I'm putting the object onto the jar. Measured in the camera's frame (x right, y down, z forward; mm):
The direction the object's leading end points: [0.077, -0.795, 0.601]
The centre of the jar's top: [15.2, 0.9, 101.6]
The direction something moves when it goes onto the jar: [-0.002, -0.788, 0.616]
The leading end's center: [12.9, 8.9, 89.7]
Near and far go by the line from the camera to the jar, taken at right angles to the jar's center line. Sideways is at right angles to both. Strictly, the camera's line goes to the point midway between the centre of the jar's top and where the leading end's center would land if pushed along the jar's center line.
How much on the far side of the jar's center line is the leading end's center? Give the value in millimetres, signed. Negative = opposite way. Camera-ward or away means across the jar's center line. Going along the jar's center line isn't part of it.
-5
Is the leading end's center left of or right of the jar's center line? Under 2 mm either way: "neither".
neither
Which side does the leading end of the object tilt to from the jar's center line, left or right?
Right
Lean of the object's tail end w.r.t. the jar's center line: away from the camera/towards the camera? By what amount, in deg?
0°
